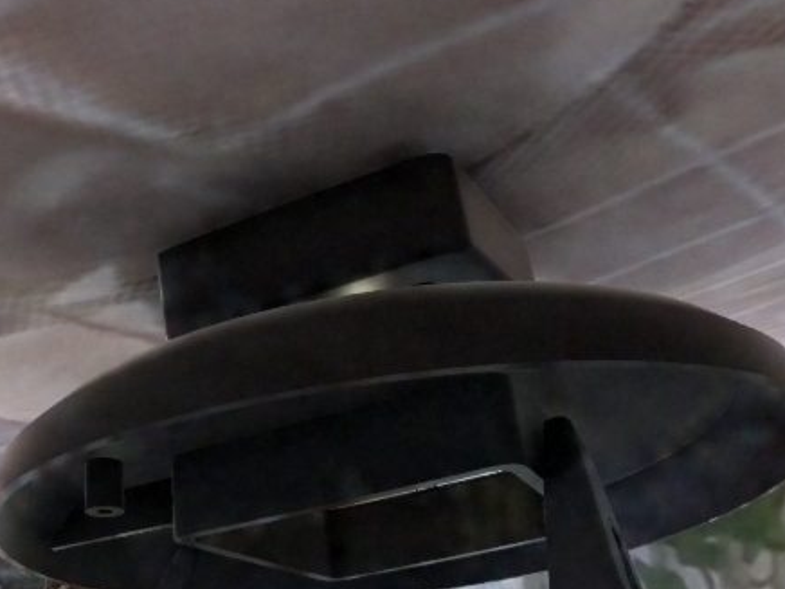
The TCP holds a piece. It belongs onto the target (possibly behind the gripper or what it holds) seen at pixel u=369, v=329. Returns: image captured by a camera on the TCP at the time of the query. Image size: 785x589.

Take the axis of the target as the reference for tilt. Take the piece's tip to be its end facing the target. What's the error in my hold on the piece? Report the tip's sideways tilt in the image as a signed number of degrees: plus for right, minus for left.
4°
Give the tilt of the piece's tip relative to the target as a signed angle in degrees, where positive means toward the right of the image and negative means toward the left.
+4°
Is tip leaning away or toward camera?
away
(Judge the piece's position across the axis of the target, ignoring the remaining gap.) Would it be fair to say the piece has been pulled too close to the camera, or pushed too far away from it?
pushed
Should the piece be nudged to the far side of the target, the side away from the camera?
No
